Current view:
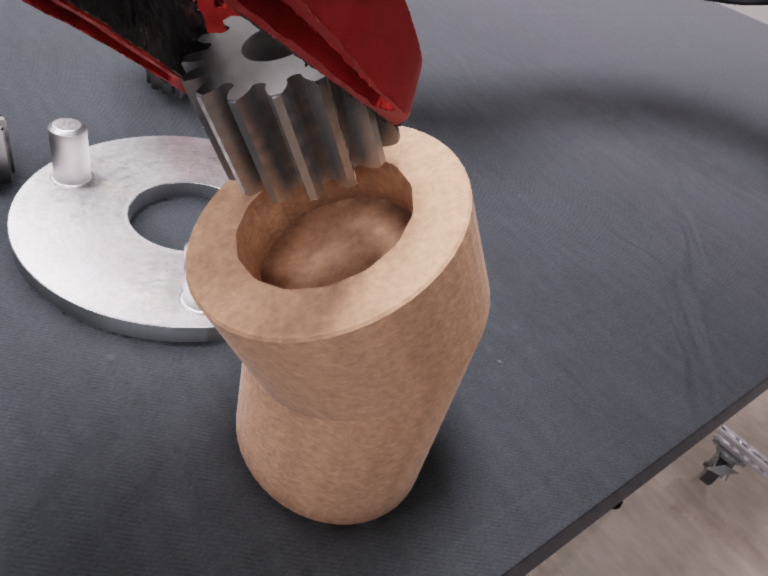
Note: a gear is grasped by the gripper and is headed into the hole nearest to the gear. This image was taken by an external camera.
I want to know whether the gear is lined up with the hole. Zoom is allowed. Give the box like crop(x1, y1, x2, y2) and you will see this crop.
crop(120, 0, 580, 460)
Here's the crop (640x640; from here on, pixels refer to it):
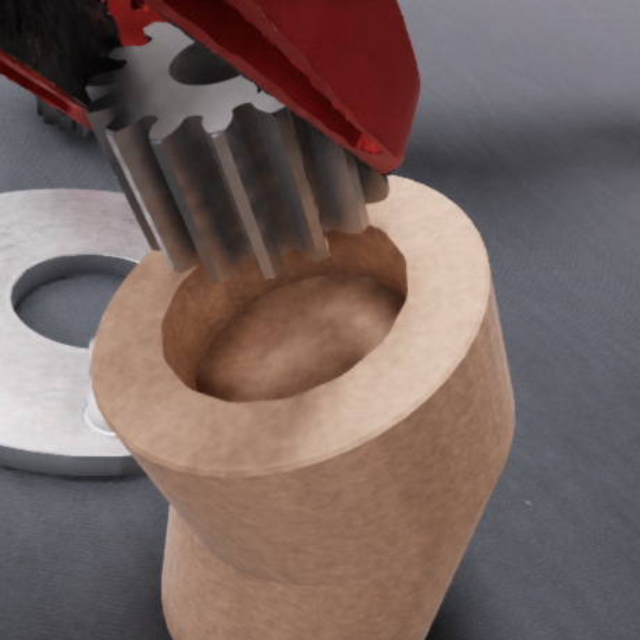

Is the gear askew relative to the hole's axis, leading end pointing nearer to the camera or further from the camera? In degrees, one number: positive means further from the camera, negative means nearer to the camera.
-0.7

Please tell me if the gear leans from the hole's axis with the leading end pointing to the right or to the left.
Left

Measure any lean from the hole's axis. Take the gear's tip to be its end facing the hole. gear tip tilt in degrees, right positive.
-3.4

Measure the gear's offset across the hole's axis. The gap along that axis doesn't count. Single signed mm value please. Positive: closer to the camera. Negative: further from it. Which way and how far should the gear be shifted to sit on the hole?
11.7

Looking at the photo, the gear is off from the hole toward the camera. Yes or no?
No

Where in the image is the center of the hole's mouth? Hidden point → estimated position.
(281, 300)

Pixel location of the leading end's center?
(268, 199)

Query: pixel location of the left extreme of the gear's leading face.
(149, 242)

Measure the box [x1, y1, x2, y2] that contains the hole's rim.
[162, 215, 407, 402]

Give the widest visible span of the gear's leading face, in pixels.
252 px

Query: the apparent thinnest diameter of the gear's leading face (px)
142 px

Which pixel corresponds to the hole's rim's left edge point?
(162, 352)

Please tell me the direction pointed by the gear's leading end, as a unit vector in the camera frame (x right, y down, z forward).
[0.19, 0.64, 0.74]

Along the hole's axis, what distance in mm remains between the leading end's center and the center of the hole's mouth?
11.7 mm

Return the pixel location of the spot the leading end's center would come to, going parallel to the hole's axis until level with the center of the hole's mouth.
(289, 250)

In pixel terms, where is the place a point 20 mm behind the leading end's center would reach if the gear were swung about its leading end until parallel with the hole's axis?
(224, 94)
